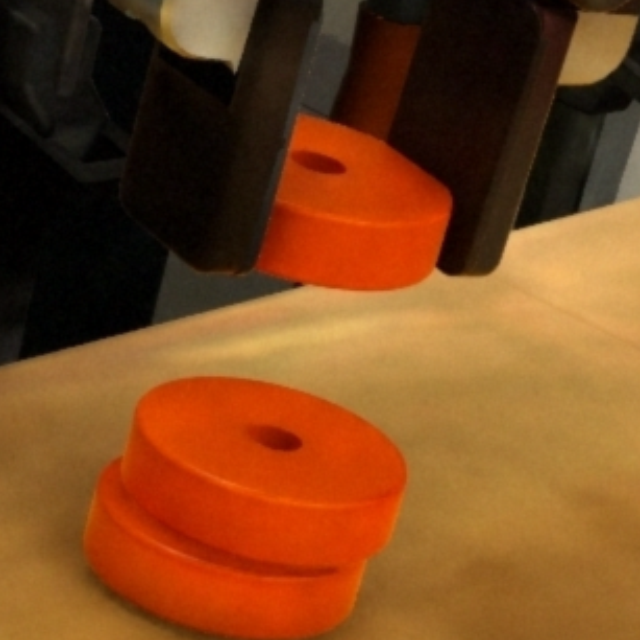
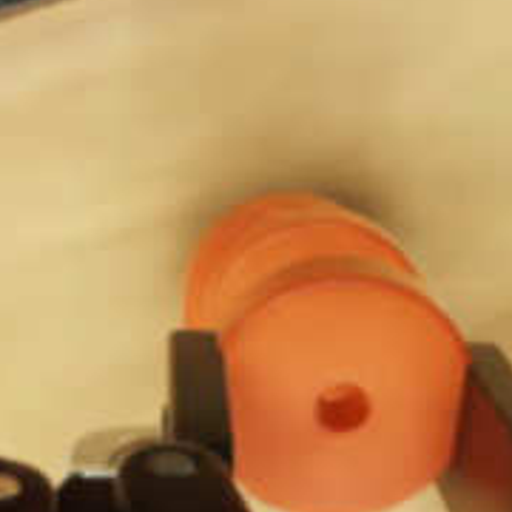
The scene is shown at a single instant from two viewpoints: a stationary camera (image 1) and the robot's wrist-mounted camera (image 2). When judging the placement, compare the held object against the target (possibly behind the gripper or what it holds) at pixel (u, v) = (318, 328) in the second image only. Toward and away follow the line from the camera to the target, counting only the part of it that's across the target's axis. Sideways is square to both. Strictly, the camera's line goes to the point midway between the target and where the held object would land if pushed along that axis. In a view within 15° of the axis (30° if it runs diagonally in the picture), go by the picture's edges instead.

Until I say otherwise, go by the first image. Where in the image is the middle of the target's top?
(274, 436)
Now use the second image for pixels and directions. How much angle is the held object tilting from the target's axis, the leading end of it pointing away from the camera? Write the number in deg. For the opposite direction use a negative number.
-1
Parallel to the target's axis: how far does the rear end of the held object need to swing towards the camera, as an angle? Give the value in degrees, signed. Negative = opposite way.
1
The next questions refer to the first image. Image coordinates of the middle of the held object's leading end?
(295, 233)
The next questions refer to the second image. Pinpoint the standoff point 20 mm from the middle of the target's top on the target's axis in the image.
(335, 378)
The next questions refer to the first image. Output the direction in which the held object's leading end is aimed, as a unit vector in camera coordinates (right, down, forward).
[-0.30, 0.88, 0.37]
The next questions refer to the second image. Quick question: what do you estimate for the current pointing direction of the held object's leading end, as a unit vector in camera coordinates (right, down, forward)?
[0.00, -0.39, 0.92]
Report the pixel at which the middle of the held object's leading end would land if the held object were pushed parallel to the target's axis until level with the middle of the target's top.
(306, 305)
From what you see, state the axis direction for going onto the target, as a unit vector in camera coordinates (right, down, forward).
[-0.01, -0.38, 0.92]
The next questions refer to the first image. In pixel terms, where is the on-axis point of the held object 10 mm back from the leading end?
(314, 162)
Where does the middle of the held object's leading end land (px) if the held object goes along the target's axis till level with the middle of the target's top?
(244, 423)
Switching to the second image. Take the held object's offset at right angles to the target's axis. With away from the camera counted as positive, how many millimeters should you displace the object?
4.6 mm
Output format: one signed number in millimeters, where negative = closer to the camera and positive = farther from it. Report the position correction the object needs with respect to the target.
4.6
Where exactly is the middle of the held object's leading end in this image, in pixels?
(330, 374)
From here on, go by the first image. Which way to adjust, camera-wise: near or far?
Near.
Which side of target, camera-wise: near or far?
Far.
